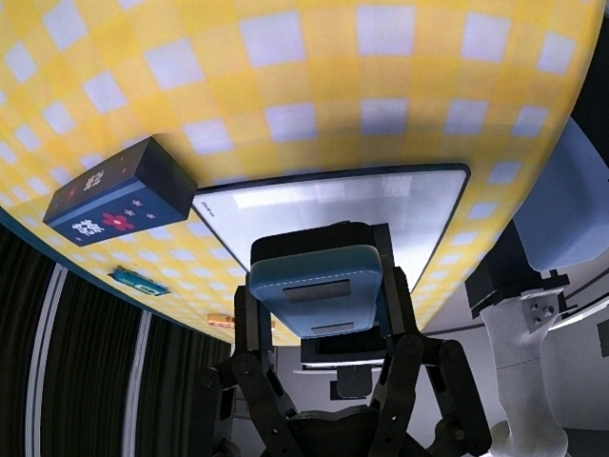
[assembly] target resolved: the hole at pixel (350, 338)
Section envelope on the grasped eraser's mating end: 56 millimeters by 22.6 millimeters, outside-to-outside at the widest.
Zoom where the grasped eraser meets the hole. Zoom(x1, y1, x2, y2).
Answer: zoom(180, 190, 420, 430)
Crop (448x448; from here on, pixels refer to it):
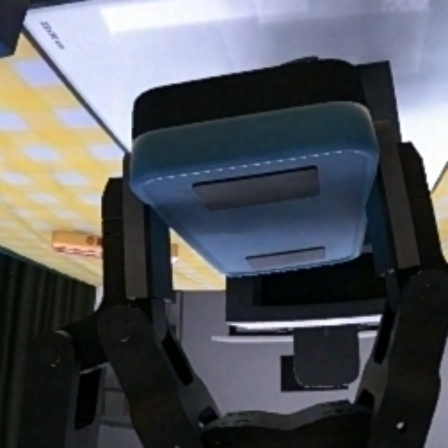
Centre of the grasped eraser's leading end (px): (288, 244)
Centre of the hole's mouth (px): (319, 276)
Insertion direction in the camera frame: [0.27, 0.51, 0.82]

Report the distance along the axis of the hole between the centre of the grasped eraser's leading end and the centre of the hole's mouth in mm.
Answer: Unclear when looking along the axis: roughly 0 to 16 mm. A side view would help.
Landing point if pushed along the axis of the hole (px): (291, 248)
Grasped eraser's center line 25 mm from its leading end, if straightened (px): (276, 230)
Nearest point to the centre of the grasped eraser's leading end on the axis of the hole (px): (317, 273)

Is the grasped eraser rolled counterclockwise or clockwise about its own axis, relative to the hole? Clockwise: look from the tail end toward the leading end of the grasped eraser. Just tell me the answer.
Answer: Counterclockwise

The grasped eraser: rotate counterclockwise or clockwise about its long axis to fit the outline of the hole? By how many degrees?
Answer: 5.3° clockwise

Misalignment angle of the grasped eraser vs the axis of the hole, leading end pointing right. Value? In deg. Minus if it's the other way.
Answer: -4.9

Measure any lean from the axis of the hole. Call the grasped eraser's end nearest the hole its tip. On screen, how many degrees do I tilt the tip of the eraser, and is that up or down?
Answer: 1.8°, up

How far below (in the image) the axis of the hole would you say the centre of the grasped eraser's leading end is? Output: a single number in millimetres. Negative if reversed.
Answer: -13.2

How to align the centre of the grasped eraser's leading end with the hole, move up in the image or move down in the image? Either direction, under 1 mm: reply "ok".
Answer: Down

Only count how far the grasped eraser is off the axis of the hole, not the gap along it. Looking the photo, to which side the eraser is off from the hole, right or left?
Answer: Left
